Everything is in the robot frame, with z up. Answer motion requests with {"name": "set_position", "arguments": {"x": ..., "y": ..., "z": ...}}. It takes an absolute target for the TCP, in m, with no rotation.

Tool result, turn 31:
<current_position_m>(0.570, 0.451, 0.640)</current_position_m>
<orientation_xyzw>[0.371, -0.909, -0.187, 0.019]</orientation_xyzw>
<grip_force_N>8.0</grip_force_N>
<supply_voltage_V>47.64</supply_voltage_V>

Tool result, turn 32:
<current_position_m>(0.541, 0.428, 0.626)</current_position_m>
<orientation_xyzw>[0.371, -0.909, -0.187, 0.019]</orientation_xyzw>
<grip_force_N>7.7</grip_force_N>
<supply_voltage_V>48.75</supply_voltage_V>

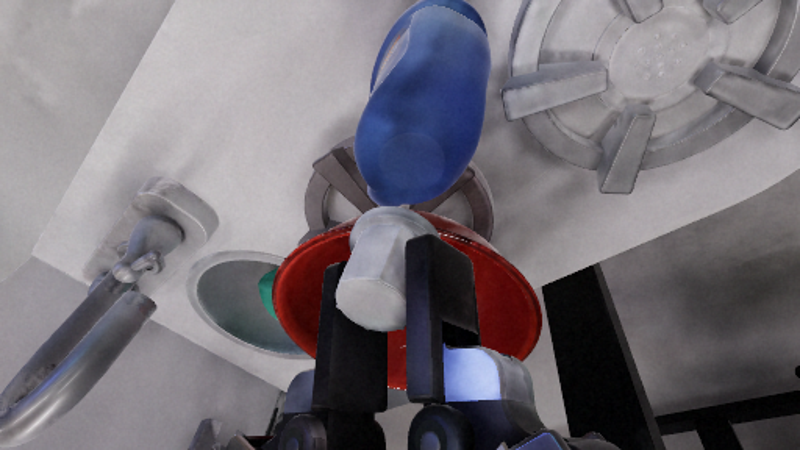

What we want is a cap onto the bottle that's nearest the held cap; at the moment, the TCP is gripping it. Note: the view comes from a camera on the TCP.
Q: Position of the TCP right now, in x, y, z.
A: (0.541, 0.428, 0.626)
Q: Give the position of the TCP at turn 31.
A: (0.570, 0.451, 0.640)
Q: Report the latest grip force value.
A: 7.7 N
